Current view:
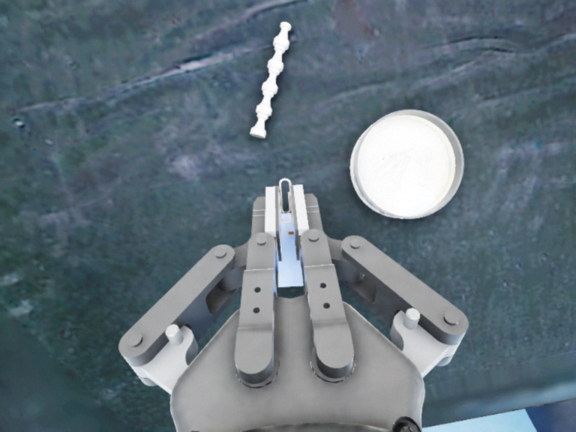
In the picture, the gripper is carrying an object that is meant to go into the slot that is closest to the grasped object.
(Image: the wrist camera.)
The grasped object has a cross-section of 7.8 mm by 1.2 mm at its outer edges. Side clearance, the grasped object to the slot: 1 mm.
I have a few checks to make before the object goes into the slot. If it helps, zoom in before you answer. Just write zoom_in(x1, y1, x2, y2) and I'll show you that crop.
zoom_in(240, 160, 340, 260)
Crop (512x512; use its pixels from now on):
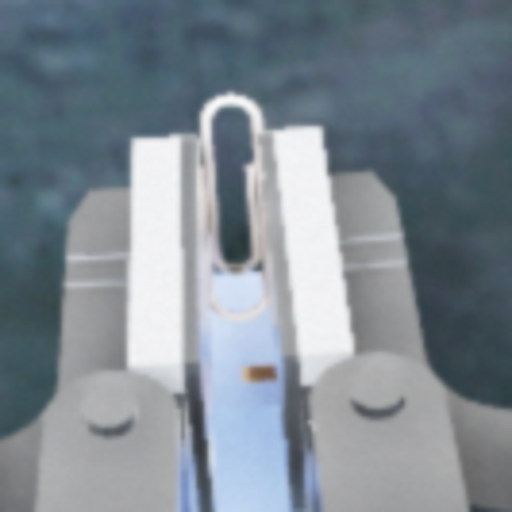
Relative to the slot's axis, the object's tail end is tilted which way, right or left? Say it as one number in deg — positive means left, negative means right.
1
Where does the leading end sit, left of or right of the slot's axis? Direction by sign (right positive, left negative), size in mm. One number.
-4.9
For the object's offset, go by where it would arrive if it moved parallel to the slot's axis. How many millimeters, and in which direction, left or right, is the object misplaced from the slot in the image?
4.9 mm, left
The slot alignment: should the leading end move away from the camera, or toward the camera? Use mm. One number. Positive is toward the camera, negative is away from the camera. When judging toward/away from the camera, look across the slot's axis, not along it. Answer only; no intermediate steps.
-0.2
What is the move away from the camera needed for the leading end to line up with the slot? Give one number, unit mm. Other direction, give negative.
0.2
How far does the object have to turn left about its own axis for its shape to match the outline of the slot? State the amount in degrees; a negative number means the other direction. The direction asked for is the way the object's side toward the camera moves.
0
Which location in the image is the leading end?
(241, 321)
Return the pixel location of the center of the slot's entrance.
(286, 371)
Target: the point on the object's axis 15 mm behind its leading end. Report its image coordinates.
(232, 205)
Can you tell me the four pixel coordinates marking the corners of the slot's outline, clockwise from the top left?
(243, 366), (327, 362), (329, 377), (244, 381)
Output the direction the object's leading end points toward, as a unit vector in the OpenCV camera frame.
[0.06, 0.87, 0.50]
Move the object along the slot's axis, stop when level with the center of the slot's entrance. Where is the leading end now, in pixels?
(244, 374)
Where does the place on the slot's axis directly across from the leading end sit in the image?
(284, 318)
